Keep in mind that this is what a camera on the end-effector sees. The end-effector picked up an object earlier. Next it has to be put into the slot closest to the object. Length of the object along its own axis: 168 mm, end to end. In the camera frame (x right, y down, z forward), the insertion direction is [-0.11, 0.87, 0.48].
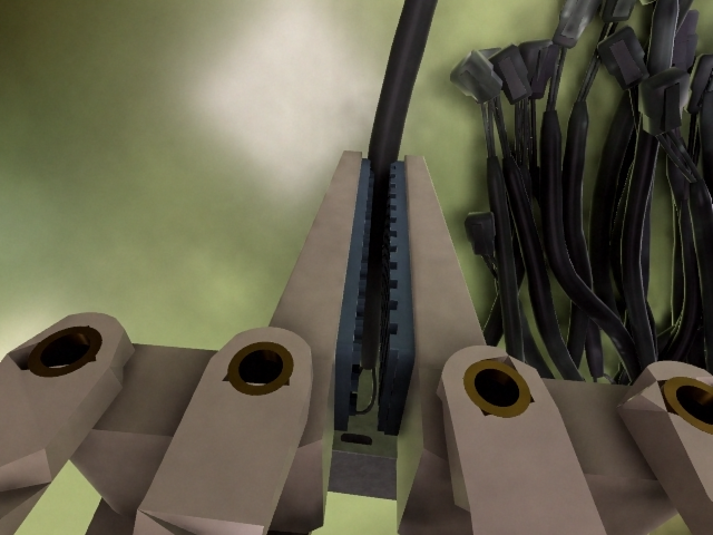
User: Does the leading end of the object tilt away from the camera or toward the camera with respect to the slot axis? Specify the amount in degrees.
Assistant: 3° away

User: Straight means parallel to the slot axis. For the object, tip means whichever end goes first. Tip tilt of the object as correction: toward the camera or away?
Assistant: As correction, the tip should be tilted 3° toward the camera.
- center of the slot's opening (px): (356, 438)
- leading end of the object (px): (358, 414)
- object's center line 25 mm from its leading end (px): (366, 361)
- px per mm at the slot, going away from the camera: 2.4
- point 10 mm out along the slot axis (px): (359, 419)
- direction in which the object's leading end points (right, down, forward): [-0.10, 0.84, 0.53]
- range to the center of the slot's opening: 15.4 cm
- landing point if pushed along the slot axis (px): (354, 438)
